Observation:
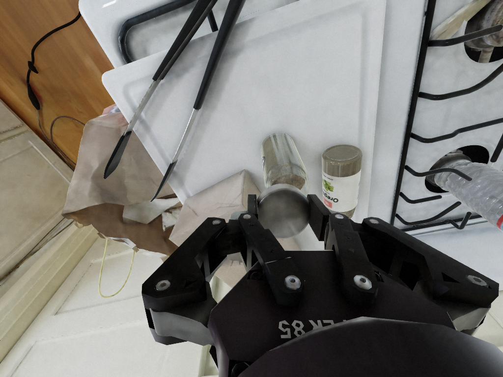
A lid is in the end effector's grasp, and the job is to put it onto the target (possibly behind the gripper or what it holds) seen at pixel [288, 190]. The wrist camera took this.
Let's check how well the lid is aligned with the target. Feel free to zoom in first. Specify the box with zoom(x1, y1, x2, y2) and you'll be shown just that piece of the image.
zoom(220, 130, 340, 250)
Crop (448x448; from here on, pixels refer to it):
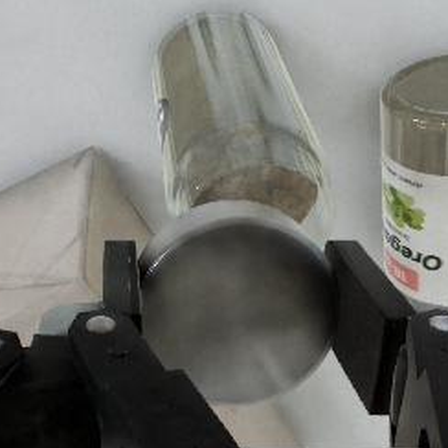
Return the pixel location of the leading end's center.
(228, 293)
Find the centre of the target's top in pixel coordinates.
(256, 225)
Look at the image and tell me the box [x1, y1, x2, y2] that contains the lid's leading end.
[130, 199, 325, 381]
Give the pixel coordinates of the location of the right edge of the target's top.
(336, 207)
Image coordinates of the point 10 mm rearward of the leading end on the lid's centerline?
(236, 311)
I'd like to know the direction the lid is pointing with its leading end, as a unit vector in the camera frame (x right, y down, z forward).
[-0.03, -0.29, 0.96]
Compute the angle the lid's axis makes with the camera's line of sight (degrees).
25
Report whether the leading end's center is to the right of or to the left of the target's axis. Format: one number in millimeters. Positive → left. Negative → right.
10
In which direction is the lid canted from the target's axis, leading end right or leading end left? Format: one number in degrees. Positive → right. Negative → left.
-6
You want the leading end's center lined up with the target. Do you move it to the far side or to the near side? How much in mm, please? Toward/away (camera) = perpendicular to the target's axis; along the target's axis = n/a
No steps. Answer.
0 mm
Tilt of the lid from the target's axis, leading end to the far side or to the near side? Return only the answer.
far side
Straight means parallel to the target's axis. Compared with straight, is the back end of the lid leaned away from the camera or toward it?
Toward the camera
